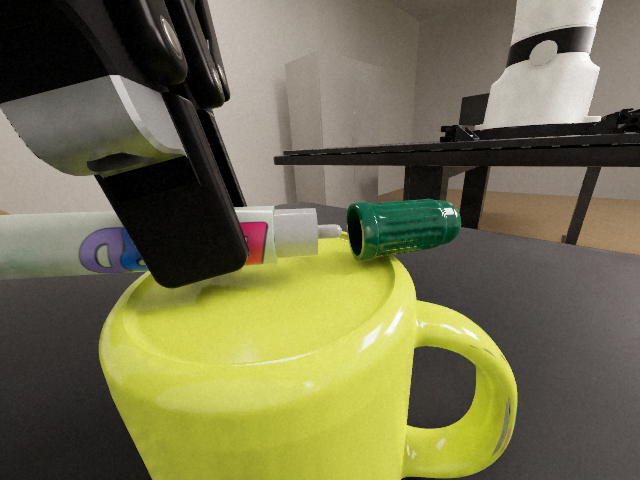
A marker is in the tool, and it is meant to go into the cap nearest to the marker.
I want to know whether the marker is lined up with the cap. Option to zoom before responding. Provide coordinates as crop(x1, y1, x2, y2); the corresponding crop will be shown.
crop(160, 90, 390, 320)
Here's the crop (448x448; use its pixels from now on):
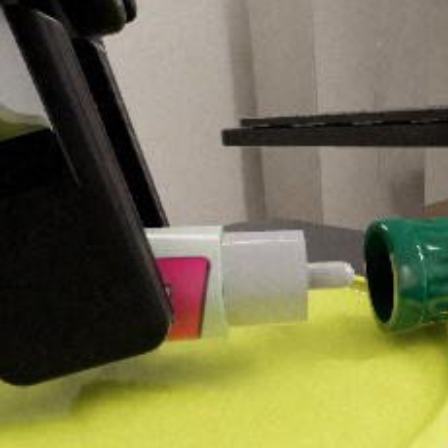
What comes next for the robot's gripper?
Tilt the marker's rear end 4° toward the bottom of the picture and 2° nearer to the camera, pivoting on its leading end. Shift the marker 1 mm toward the bottom of the picture and 6 mm further from the camera. Then guide it straight in.
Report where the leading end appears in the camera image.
(354, 274)
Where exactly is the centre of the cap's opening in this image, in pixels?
(378, 277)
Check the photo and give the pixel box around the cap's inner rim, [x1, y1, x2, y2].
[366, 231, 394, 322]
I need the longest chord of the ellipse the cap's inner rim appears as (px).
92 px
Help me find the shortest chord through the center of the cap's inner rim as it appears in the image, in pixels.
26 px
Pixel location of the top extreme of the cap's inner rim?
(373, 230)
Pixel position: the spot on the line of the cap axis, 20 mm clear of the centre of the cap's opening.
(255, 291)
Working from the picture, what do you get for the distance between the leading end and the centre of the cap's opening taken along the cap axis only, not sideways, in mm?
5 mm
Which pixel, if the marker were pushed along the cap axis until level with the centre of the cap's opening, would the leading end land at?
(389, 270)
